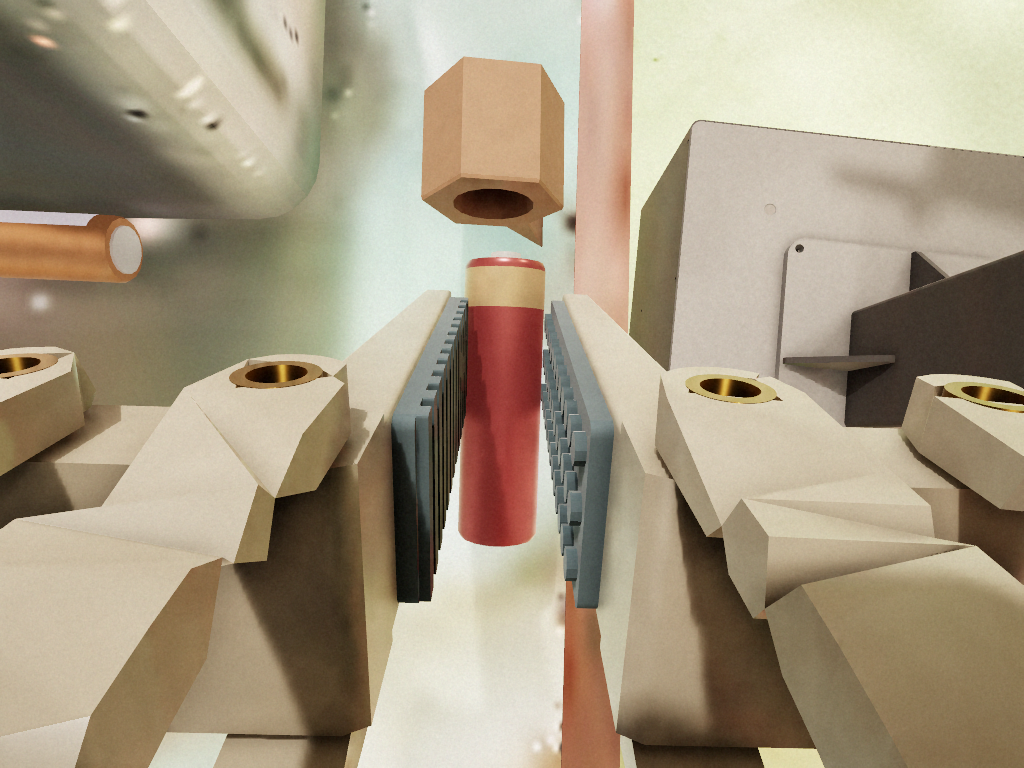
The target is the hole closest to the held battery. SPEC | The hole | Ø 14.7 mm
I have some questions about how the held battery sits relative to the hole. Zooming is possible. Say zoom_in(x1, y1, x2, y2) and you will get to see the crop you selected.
zoom_in(260, 110, 810, 660)
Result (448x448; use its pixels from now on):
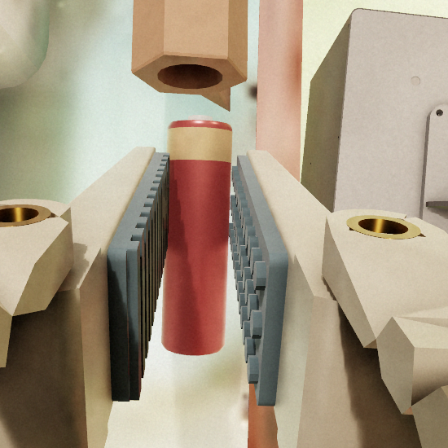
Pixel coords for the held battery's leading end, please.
(200, 117)
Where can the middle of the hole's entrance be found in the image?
(190, 77)
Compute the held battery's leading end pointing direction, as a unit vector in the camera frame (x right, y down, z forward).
[0.03, -1.00, -0.05]
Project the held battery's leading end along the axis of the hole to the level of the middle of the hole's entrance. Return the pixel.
(201, 68)
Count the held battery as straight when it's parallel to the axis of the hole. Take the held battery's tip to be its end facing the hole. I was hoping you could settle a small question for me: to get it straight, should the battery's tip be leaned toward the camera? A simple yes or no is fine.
No
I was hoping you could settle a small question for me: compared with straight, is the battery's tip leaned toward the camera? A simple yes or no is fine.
Yes
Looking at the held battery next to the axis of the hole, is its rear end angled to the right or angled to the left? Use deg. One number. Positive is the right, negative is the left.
-1
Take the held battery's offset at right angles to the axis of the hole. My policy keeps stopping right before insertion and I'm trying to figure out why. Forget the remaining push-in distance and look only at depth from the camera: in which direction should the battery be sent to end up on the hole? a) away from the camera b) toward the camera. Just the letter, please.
a
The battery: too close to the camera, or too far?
Too close
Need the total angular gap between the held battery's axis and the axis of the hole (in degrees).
8
